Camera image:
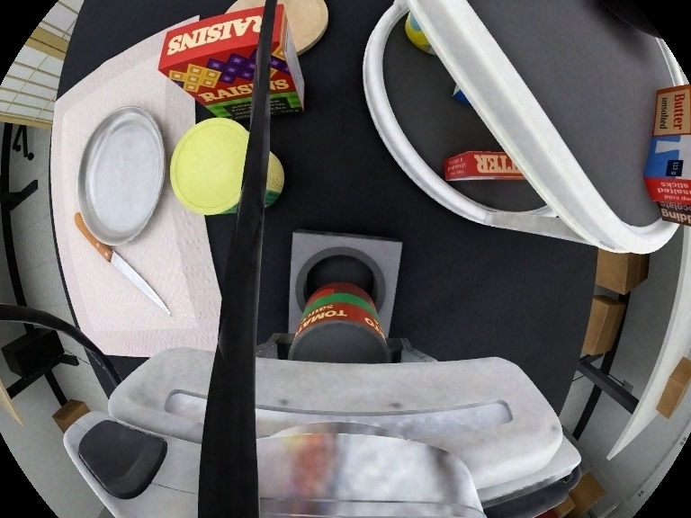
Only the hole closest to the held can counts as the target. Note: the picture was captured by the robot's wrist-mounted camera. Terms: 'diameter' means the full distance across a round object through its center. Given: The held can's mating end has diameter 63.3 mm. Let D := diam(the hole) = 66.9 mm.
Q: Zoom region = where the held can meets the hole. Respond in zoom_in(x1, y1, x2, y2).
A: zoom_in(250, 220, 460, 430)
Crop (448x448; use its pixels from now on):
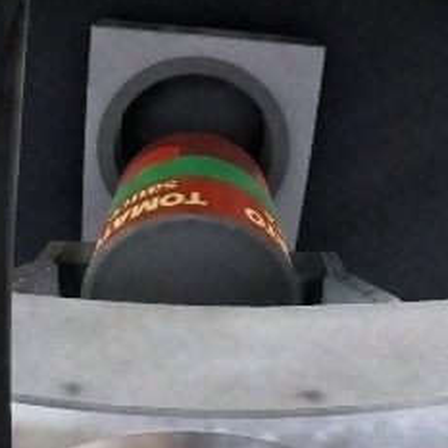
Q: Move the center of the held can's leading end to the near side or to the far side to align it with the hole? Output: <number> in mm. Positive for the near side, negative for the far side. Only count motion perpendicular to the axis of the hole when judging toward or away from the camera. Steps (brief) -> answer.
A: Leading end at (192, 205), hole at (193, 152)
Gap along the axis ≈ 8.3 mm
Pushed straight in, it lands at (192, 197)
Its miss has a component of 45.0 px to the far side
Scale that way ≈ 2.21 px/mm
Offset = 45.0 / 2.21 = 20.4 mm
=> 20.4
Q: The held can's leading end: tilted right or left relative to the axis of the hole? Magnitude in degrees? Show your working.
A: Leading end at (192, 205)
50 mm back along its center line: (191, 264)
If it were straight, that would be at (195, 264)
The difference has a component of 3.5 px left
At about 3.01 px/mm, that's 3.5 / 3.01 = 1.2 mm
Its tail end leans asin(1.2 / 50) = 1° that way, so its leading end points right
=> Right, 1 degree
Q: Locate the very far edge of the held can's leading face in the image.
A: (195, 271)
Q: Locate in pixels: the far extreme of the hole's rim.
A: (196, 224)
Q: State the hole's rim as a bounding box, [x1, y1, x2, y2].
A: [113, 73, 272, 224]
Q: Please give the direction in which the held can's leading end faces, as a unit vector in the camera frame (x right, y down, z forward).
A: [-0.01, -0.19, 0.98]
